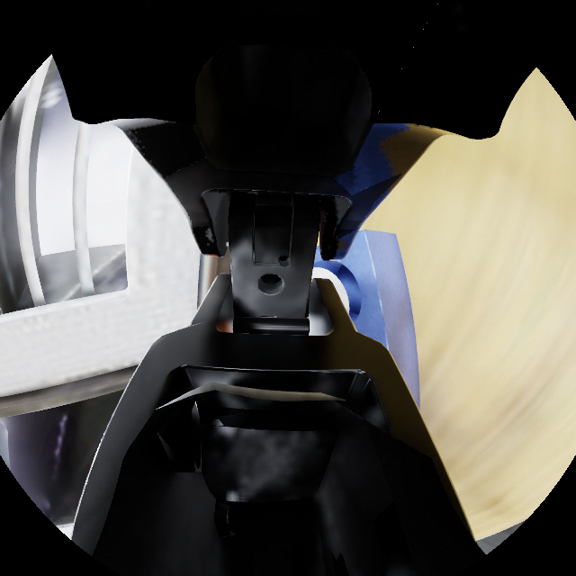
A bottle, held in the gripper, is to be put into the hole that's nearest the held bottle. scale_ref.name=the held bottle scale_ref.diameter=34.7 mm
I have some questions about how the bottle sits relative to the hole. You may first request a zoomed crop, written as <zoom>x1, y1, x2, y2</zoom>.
<zoom>270, 200, 420, 350</zoom>
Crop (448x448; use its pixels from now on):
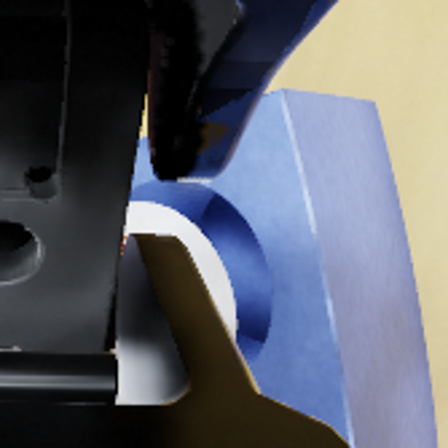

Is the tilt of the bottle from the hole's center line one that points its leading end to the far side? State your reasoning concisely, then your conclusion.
Leading end at (151, 308)
10 mm back along its center line: (107, 321)
If it were straight, that would be at (111, 321)
The difference has a component of 3.5 px to the far side
At about 4.76 px/mm, that's 3.5 / 4.76 = 0.7 mm
Its tail end leans asin(0.7 / 10) = 4° that way, so its leading end points to the near side
=> No

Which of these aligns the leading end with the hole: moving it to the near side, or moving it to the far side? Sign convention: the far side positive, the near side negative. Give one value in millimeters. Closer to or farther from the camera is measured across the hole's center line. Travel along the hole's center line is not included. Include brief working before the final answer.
Leading end at (151, 308), hole at (174, 289)
Gap along the axis ≈ 9.8 mm
Pushed straight in, it lands at (185, 296)
Its miss has a component of 8.2 px to the near side
Scale that way ≈ 4.56 px/mm
Offset = 8.2 / 4.56 = 1.8 mm
=> 1.8

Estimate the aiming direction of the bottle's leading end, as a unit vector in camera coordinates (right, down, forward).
[0.76, -0.16, 0.63]
